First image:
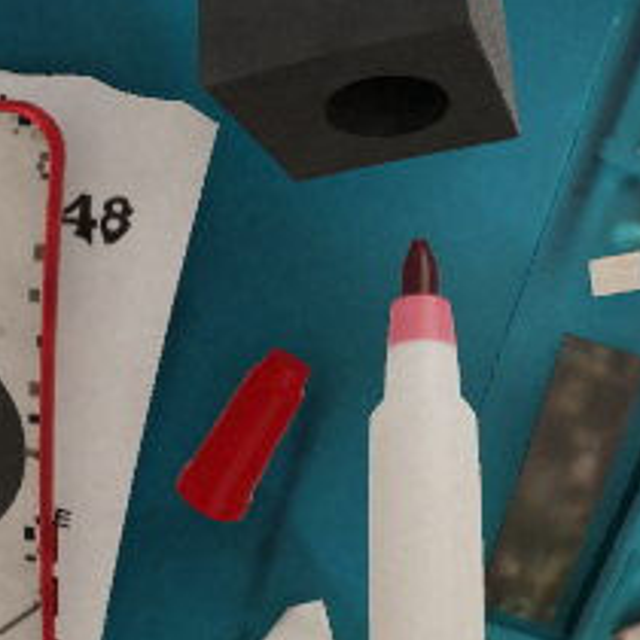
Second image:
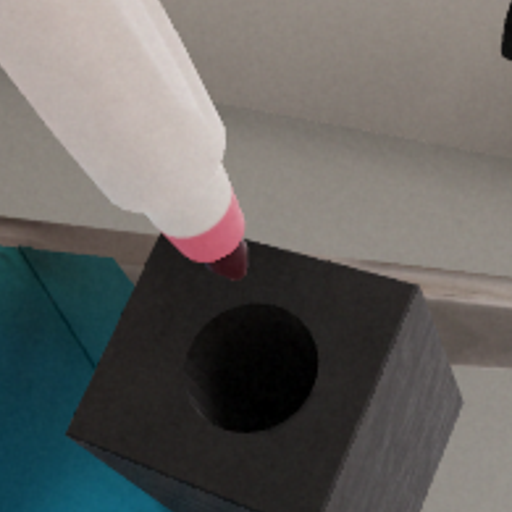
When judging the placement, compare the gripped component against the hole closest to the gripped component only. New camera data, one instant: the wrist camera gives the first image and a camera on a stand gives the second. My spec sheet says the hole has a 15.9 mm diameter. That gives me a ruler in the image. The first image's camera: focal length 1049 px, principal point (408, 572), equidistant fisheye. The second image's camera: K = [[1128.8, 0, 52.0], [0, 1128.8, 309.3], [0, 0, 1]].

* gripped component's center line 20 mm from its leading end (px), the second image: (167, 164)
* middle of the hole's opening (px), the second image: (249, 366)

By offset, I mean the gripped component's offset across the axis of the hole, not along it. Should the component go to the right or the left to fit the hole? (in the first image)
It should go to the left.

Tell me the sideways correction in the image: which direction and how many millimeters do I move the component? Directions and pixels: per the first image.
Left, 3 mm
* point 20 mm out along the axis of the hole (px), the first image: (399, 250)
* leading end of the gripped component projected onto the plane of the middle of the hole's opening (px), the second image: (289, 347)
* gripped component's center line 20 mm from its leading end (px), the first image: (422, 402)
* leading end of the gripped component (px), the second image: (238, 273)
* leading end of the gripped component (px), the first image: (419, 237)

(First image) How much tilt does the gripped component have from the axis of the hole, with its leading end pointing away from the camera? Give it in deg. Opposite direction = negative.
2.1
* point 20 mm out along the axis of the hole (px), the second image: (194, 298)
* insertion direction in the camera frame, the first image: [-0.08, -0.99, 0.08]
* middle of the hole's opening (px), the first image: (387, 107)

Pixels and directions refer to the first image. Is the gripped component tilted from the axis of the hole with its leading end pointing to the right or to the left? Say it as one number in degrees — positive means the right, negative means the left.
3.5

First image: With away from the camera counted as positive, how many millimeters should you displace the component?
4 mm
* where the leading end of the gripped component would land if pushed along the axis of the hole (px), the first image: (405, 88)

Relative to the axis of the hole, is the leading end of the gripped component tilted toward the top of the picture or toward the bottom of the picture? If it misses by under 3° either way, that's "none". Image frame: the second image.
down

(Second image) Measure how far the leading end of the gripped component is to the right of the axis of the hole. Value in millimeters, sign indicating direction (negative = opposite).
5

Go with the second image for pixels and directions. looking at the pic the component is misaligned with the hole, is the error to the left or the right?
to the right
